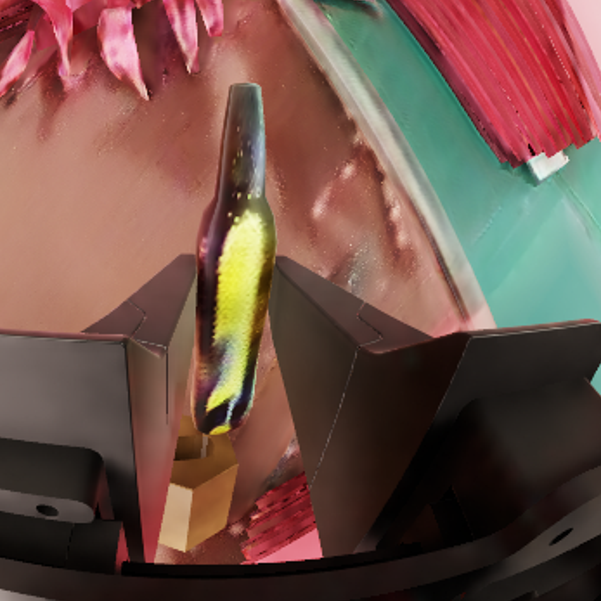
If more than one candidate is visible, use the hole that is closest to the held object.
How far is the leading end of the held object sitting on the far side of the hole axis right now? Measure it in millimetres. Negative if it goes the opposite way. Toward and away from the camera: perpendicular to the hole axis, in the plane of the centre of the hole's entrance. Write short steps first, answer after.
Leading end at (218, 429), hole at (183, 447)
Gap along the axis ≈ 3.4 mm
Pushed straight in, it lands at (217, 436)
Its miss has a component of 14.7 px further from the camera
Scale that way ≈ 1.98 px/mm
Offset = 14.7 / 1.98 = 7.4 mm
=> +7.4
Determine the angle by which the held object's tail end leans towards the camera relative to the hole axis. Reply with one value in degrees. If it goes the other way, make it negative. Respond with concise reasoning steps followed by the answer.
If it were straight, the held object would be seen about 48° from end-on
It's seen about 34° from end-on
Its tail end leans 48 - 34 = 14° nearer to the camera, so its leading end points further from the camera
=> +14
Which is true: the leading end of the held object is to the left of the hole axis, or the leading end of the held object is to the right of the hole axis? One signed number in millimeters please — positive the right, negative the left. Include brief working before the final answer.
Leading end at (218, 429), hole at (183, 447)
Gap along the axis ≈ 3.4 mm
Pushed straight in, it lands at (217, 436)
Its miss has a component of 32.2 px to the right
Scale that way ≈ 2.95 px/mm
Offset = 32.2 / 2.95 = 10.9 mm
=> +10.9
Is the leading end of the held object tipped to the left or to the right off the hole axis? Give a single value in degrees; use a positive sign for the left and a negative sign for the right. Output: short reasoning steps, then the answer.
Leading end at (218, 429)
50 mm back along its center line: (230, 322)
If it were straight, that would be at (234, 298)
The difference has a component of 3.0 px to the left
At about 3.63 px/mm, that's 3.0 / 3.63 = 0.8 mm
Its tail end leans asin(0.8 / 50) = 1° that way, so its leading end points to the right
=> -1
